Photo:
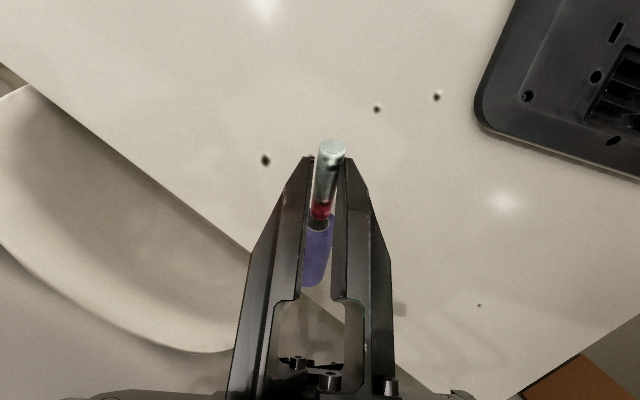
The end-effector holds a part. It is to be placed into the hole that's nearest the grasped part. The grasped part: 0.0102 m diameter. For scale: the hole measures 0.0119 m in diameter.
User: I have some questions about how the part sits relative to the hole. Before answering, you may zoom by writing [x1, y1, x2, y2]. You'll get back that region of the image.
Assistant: [270, 130, 370, 230]
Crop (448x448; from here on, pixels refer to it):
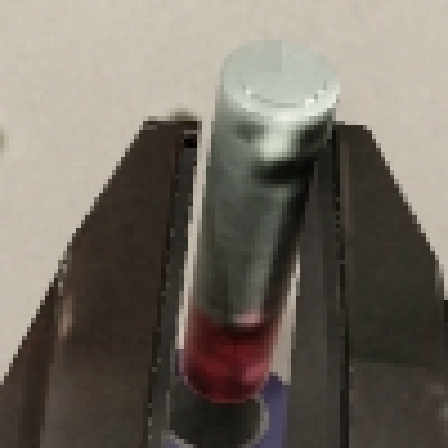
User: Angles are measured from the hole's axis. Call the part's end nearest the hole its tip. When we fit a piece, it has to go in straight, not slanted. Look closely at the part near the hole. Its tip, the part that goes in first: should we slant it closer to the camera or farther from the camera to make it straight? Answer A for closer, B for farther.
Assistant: A
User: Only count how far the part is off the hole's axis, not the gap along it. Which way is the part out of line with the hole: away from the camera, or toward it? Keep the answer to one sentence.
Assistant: It is out of line away from the camera.
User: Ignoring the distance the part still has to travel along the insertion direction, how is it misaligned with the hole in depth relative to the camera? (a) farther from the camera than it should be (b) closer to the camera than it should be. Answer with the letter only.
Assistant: a
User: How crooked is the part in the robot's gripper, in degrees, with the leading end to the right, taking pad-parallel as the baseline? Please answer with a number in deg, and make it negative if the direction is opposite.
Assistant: -2
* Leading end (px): (223, 374)
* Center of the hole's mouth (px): (211, 411)
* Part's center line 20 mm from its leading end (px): (245, 262)
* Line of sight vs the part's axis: 35°
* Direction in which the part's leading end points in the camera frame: [-0.11, 0.60, 0.79]
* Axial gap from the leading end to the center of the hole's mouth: 4.7 mm
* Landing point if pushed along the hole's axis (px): (217, 402)
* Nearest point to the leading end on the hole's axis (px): (217, 383)
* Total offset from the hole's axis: 1.8 mm
